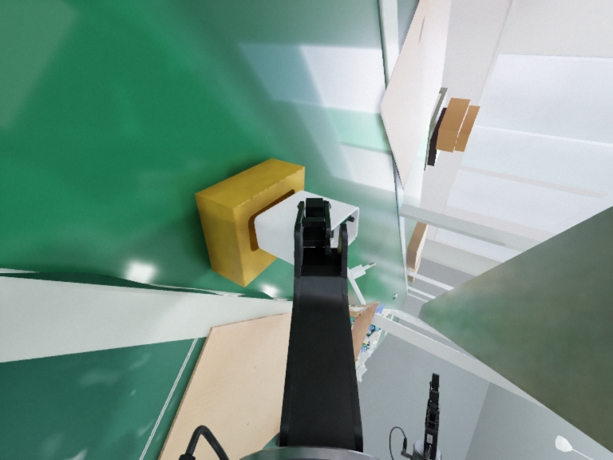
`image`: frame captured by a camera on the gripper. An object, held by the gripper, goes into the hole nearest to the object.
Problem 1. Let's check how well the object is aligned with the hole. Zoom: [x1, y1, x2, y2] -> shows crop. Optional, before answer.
[190, 150, 350, 310]
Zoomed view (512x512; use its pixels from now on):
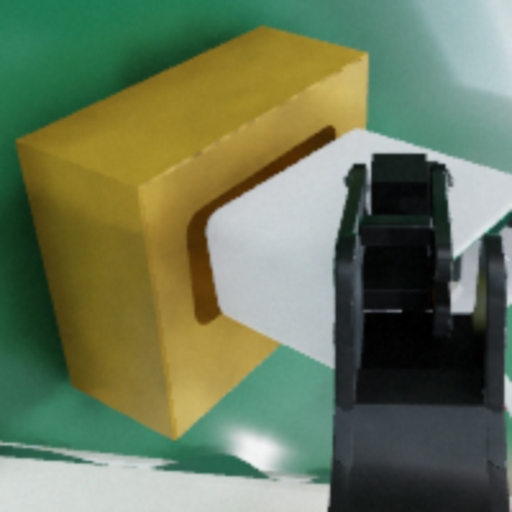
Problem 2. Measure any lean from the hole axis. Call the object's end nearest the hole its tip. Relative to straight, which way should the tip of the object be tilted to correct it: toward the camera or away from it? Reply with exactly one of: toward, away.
toward
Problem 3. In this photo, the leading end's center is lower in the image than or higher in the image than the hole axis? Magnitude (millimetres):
higher, 3 mm
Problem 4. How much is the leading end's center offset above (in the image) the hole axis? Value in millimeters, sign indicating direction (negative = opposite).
+3
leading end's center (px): (293, 216)
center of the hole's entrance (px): (270, 220)
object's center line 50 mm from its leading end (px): (455, 279)
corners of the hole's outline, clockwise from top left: (183, 219), (336, 119), (336, 221), (197, 333)
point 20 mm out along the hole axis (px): (333, 243)
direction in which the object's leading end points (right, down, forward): [-0.79, -0.31, 0.52]
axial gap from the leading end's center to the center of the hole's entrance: 7 mm
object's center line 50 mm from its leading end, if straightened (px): (466, 279)
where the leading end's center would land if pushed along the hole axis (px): (270, 208)
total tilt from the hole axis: 7°
